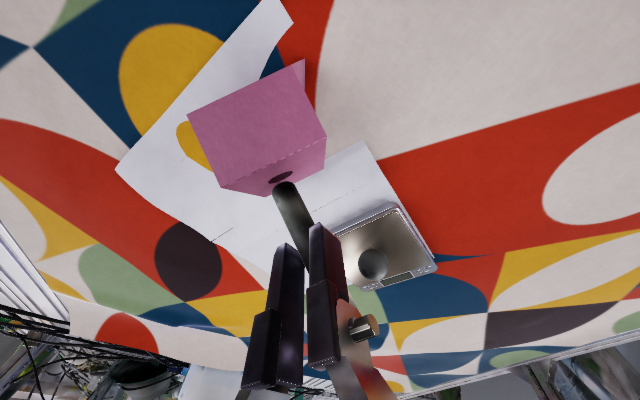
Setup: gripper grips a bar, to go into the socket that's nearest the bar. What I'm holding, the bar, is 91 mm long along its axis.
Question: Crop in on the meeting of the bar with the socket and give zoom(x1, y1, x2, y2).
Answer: zoom(230, 150, 350, 270)
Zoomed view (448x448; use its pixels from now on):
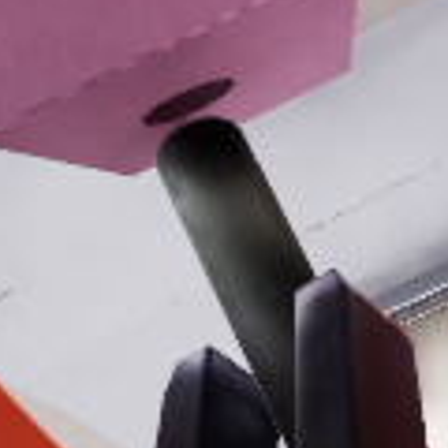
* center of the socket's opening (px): [189, 102]
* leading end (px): [189, 128]
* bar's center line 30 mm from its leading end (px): [267, 288]
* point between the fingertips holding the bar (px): [291, 346]
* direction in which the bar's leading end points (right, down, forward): [-0.46, -0.86, 0.24]
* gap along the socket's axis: 3.2 mm
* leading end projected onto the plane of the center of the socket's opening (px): [180, 110]
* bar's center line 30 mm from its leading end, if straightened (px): [267, 290]
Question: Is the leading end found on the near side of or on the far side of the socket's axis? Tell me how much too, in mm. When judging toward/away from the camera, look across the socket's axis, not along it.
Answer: Unclear from this view: somewhere between 2.0 mm to the near side and 10.0 mm to the far side. A closer look or another angle would help.
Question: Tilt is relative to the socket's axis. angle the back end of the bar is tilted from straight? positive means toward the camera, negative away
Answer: +12°
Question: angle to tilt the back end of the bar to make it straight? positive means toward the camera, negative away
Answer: -12°
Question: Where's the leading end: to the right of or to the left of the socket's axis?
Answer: left
